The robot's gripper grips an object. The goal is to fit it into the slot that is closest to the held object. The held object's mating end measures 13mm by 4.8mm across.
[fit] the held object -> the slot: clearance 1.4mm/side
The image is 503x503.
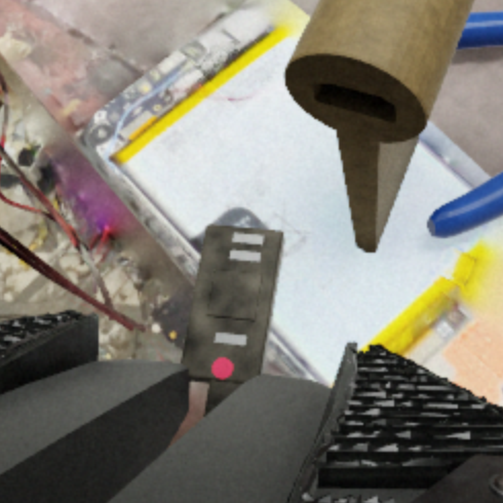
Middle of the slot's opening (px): (353, 100)
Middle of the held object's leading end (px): (246, 230)
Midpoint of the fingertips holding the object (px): (218, 396)
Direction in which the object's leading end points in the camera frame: [0.13, -0.98, 0.16]
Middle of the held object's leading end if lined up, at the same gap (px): (290, 249)
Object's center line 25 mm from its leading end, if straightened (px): (188, 368)

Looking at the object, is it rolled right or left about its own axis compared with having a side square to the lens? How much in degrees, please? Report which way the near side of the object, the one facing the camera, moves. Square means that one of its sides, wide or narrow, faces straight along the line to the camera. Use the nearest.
Left, 12.2°

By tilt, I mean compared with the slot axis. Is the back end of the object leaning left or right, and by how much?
Right, 12.2°

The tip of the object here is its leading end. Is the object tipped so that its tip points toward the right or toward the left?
Its tip points toward the left.
